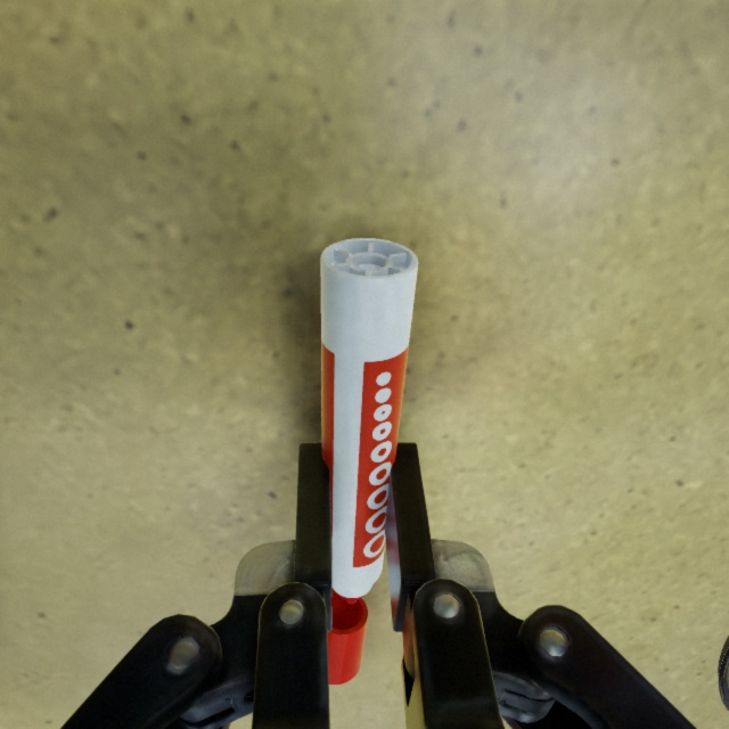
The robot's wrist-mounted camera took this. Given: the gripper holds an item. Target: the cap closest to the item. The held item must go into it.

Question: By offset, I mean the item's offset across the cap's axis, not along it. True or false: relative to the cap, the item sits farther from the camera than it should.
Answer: False
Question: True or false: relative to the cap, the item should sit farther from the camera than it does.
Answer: True
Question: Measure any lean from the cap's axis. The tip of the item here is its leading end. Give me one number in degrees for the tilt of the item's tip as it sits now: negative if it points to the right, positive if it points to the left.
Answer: -4°
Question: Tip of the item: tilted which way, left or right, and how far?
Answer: 4° to the right
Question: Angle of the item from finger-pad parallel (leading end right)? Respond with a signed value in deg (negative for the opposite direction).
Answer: 0
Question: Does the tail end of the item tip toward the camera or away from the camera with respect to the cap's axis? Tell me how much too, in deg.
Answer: 6° toward
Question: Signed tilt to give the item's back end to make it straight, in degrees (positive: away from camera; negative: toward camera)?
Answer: +6°
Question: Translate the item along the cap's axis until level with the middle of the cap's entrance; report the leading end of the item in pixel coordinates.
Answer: [347, 618]
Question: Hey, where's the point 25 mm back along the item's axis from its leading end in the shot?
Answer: [353, 544]
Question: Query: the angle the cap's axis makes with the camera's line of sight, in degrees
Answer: 38
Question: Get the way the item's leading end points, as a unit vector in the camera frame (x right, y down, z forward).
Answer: [-0.05, 0.82, 0.57]
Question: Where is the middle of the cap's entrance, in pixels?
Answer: [341, 610]
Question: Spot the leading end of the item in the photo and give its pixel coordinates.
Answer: [350, 599]
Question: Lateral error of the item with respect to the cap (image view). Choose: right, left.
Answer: Right
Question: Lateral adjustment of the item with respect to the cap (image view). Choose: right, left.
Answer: Left
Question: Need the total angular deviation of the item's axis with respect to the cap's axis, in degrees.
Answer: 8
